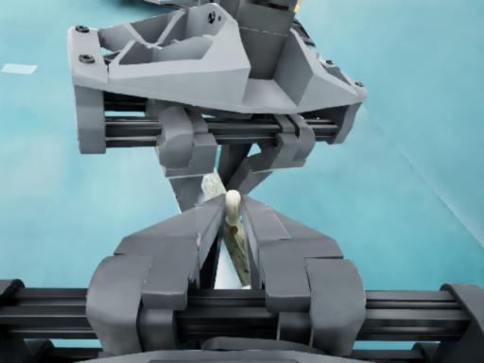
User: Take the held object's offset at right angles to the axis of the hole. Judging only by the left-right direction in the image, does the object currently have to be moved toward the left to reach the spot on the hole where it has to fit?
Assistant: No

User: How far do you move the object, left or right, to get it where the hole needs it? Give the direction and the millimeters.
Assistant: 1.0 mm right

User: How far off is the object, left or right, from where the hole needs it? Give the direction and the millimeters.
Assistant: 1.0 mm left

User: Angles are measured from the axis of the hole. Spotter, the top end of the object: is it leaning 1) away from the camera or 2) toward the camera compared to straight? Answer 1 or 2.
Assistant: 2

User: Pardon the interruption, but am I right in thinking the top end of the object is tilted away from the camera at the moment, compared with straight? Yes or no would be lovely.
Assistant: No

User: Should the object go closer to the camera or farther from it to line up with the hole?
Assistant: Closer

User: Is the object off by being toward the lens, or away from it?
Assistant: Away from the lens, 1.7 mm.

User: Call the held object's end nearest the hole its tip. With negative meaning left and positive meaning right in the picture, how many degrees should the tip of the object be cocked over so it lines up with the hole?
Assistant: -14°

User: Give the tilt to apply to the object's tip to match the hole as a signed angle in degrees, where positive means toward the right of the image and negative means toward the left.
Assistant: -14°

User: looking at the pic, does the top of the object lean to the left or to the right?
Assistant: left
